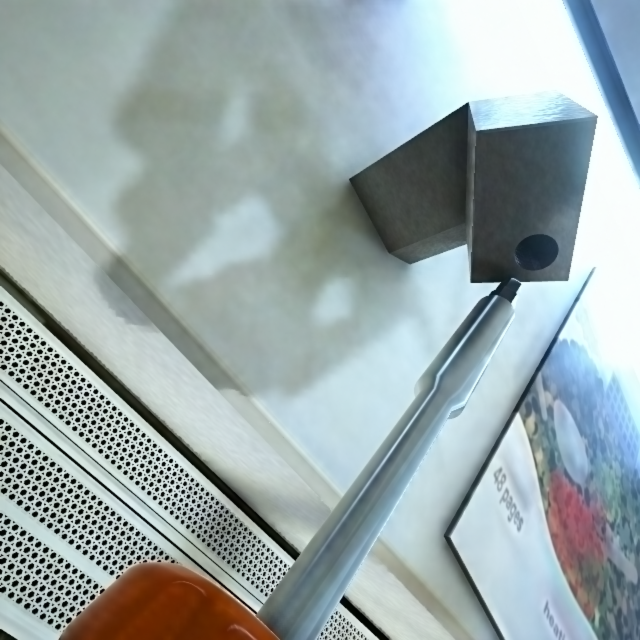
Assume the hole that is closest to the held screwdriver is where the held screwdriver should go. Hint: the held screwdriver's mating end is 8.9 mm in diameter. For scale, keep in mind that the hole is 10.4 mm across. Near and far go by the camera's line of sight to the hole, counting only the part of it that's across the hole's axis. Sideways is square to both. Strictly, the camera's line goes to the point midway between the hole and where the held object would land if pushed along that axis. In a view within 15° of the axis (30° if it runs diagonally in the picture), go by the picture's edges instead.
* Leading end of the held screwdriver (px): (514, 281)
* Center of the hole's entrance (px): (536, 252)
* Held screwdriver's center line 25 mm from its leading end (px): (490, 318)
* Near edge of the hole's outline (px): (530, 235)
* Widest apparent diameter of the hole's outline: 45 px
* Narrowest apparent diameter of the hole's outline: 35 px
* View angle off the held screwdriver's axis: 22.6°
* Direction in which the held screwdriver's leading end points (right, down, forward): [0.56, -0.40, 0.72]
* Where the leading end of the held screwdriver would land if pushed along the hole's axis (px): (514, 281)
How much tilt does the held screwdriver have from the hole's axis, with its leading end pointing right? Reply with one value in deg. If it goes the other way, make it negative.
14.9
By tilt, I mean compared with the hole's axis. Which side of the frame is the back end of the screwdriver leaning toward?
Left
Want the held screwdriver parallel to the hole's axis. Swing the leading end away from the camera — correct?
No
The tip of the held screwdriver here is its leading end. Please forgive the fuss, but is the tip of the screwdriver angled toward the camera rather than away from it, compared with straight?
No
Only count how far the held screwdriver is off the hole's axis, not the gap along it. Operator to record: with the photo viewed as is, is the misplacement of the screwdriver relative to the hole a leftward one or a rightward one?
Leftward
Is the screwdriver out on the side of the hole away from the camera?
Yes
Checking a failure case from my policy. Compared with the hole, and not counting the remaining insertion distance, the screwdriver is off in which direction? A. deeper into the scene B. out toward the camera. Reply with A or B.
A
